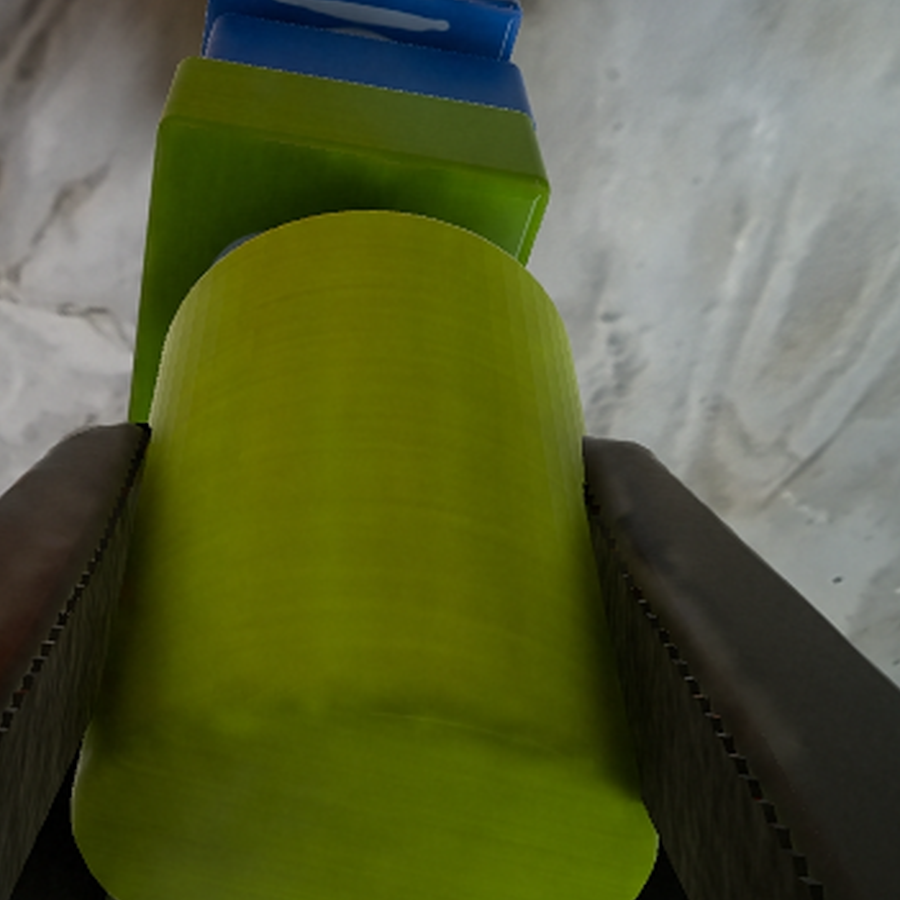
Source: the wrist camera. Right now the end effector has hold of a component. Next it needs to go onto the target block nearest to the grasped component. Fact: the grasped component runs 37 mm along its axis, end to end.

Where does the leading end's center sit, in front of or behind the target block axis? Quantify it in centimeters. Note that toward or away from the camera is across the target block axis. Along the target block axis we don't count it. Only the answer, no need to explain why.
in front, 0.17 cm
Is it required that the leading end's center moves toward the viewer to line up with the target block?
no
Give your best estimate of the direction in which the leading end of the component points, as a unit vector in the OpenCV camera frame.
[0.09, -0.71, 0.70]
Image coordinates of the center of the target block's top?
(320, 325)
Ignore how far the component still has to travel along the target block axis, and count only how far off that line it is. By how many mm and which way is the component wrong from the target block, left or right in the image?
3.3 mm right
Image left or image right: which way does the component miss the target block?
Image right
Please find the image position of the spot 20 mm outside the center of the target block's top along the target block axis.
(311, 488)
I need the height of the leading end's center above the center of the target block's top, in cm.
0.98 cm
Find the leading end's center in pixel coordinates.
(362, 379)
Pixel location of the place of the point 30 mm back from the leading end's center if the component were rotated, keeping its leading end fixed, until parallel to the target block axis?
(361, 708)
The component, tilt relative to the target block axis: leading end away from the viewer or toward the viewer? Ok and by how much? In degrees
toward, 5°
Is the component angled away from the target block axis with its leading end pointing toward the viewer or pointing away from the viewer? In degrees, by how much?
toward, 5°
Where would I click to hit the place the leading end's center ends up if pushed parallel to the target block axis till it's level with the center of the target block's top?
(363, 307)
